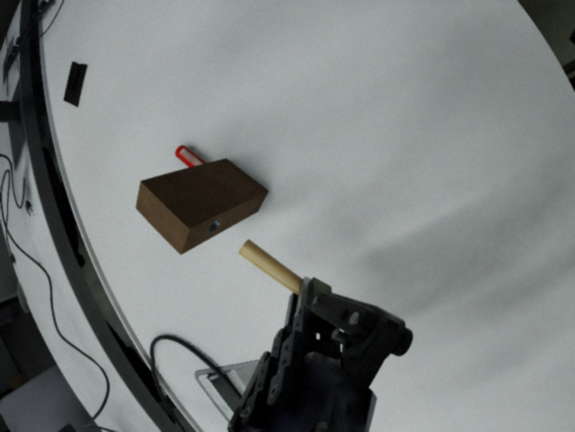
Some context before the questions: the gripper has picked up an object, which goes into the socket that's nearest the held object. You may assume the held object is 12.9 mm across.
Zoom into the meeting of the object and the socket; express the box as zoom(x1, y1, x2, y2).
zoom(200, 190, 320, 310)
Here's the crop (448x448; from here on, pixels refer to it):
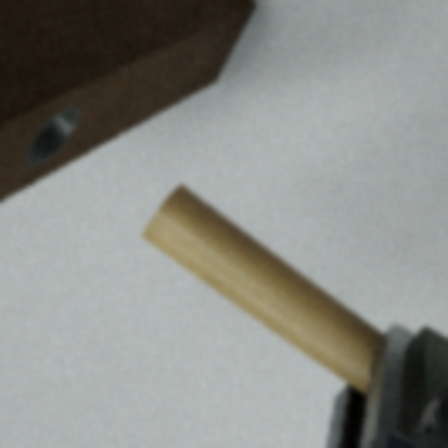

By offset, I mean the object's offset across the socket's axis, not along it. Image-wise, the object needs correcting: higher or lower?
Lower

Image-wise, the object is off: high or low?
High

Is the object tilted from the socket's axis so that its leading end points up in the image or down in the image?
down

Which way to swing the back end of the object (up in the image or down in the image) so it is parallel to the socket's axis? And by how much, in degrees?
down, 3°

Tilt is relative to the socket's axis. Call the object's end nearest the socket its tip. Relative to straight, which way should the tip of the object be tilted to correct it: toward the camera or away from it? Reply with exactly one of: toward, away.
away

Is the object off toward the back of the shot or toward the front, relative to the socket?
Toward the front

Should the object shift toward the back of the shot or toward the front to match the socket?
Toward the back

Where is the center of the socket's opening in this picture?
(53, 136)

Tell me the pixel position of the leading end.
(162, 210)

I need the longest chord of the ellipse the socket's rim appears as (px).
65 px

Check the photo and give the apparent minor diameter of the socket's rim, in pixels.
24 px

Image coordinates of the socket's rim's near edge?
(43, 128)

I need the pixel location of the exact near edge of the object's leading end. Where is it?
(159, 207)

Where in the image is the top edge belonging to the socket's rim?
(74, 111)

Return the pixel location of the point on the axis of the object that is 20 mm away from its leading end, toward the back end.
(246, 272)

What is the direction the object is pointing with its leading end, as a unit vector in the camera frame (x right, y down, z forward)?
[-0.81, -0.58, 0.08]

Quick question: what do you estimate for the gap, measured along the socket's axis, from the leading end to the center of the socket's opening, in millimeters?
29.9 mm

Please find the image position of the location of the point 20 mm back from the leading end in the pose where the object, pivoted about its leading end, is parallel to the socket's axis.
(241, 276)

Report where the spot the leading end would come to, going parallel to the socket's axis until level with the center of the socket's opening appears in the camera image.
(53, 116)
